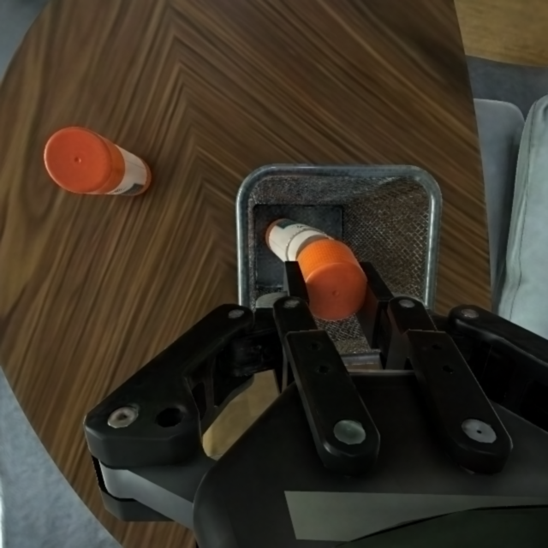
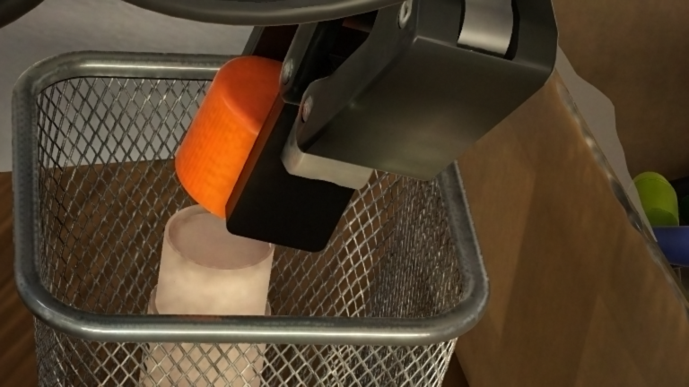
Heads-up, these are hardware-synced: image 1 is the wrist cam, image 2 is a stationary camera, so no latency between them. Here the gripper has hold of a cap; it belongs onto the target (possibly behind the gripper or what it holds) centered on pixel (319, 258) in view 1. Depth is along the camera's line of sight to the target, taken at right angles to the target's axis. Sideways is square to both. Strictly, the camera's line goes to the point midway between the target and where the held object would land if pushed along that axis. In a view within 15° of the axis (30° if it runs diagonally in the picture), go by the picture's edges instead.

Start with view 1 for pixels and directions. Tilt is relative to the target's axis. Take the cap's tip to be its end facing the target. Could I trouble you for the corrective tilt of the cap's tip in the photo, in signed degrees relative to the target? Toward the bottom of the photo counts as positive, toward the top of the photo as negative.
+16°
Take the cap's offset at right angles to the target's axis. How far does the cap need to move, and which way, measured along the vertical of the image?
2.2 mm toward the top
